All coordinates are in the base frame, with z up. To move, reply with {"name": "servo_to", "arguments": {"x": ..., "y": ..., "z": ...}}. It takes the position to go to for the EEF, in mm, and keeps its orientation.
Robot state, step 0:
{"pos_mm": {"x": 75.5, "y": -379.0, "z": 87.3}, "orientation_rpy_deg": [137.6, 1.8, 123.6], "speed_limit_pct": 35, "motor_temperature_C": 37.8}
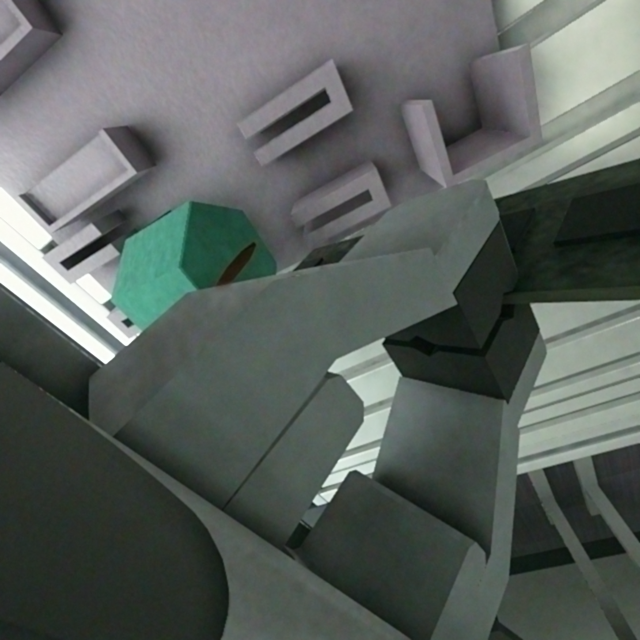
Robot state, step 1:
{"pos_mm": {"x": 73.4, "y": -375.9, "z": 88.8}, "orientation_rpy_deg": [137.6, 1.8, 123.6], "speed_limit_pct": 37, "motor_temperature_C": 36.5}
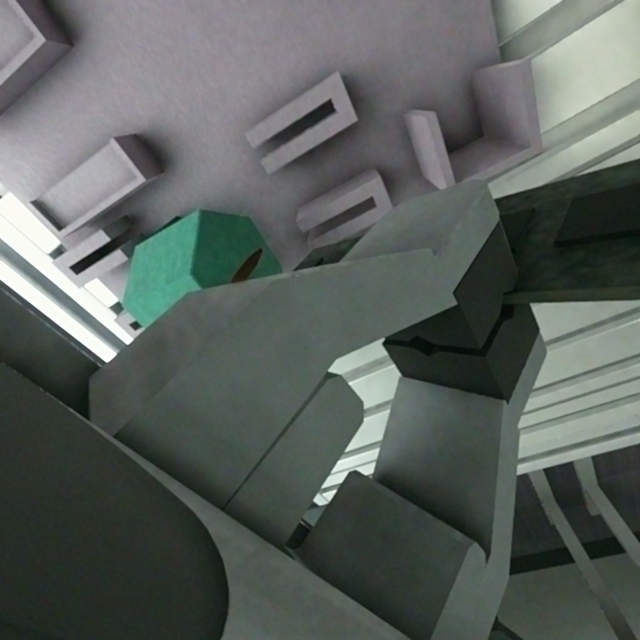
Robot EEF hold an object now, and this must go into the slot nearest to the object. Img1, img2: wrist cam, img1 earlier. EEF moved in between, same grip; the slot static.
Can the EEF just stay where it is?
{"name": "servo_to", "arguments": {"x": 73.4, "y": -375.9, "z": 88.8}}
